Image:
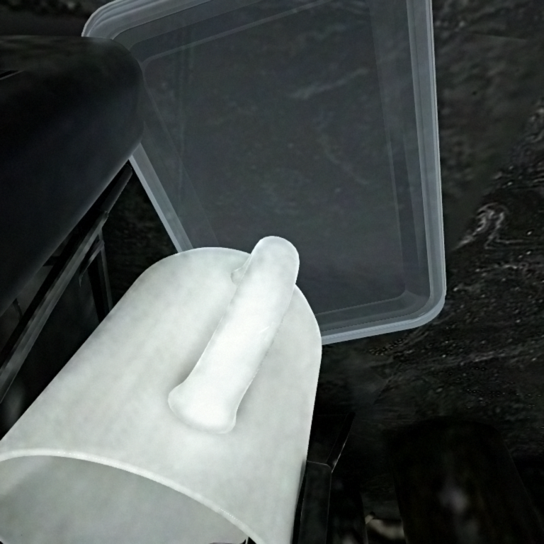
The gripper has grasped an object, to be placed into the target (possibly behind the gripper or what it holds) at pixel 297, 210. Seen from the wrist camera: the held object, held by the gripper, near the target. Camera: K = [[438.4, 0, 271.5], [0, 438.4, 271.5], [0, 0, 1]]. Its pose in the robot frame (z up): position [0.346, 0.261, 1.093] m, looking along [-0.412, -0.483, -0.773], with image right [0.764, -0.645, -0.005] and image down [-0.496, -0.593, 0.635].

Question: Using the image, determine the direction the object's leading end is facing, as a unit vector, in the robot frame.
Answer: [0.09, -0.19, -0.98]
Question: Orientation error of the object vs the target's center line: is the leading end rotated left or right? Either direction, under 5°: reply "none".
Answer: right
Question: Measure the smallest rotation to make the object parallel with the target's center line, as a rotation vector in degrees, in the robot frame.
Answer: [11, 5, 0]
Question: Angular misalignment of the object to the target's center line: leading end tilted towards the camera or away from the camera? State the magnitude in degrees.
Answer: away, 5.2°
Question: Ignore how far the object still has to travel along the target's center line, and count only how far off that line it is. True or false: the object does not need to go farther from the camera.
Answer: True
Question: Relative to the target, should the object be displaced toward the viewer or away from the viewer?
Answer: Toward the viewer
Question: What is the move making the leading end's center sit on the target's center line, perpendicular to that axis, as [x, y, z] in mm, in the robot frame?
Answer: [25.9, -16.0, 0.0]
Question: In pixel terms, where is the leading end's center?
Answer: (230, 319)
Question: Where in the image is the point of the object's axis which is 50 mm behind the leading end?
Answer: (185, 421)
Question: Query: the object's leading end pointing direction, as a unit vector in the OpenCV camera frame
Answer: [0.20, -0.55, 0.81]
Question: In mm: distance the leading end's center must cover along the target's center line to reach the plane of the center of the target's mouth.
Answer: 75.8 mm
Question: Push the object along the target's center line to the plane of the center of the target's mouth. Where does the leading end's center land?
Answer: (241, 218)
